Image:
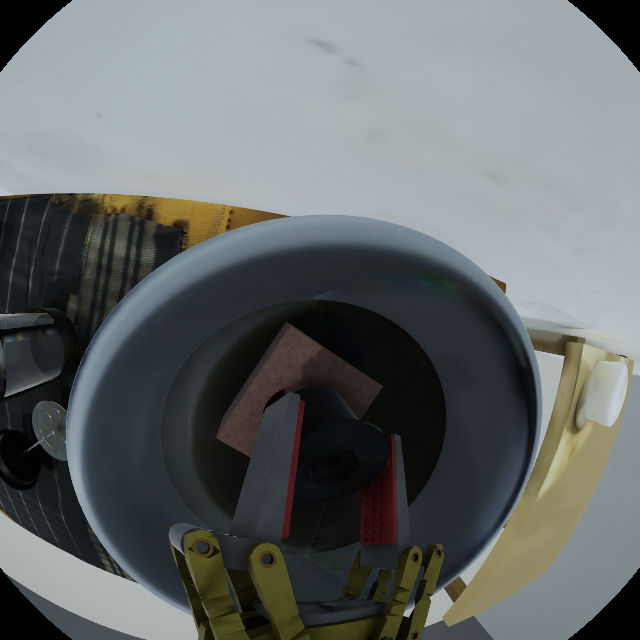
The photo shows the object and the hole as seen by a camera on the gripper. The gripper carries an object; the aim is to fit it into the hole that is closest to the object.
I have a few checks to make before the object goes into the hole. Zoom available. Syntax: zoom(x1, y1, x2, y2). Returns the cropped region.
zoom(230, 360, 410, 540)
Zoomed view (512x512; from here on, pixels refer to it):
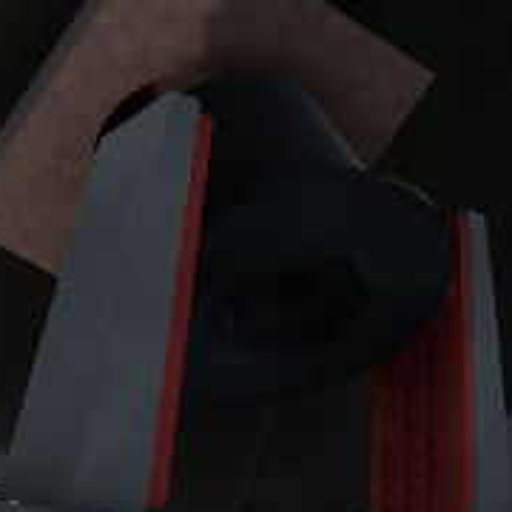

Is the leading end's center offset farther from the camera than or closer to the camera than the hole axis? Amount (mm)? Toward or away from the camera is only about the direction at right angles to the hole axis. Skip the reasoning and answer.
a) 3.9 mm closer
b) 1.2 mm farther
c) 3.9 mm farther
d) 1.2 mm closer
a

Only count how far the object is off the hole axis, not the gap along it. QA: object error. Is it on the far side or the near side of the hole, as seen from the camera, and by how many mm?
Near side, 3.9 mm

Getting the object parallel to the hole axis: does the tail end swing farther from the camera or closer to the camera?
closer

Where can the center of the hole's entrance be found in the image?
(193, 168)

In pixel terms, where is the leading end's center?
(236, 147)

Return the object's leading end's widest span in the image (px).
180

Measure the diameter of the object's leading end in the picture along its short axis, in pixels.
139

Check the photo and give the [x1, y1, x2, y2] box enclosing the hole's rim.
[91, 73, 291, 255]

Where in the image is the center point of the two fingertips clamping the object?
(305, 184)

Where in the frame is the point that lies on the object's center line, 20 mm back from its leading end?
(260, 210)

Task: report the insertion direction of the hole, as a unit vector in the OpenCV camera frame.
[-0.20, -0.05, 0.98]

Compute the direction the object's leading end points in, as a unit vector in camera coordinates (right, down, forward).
[-0.24, -0.30, 0.92]

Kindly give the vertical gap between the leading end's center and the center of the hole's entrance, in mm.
7.0

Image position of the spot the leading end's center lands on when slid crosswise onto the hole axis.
(197, 181)

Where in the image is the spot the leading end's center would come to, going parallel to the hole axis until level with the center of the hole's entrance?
(230, 135)
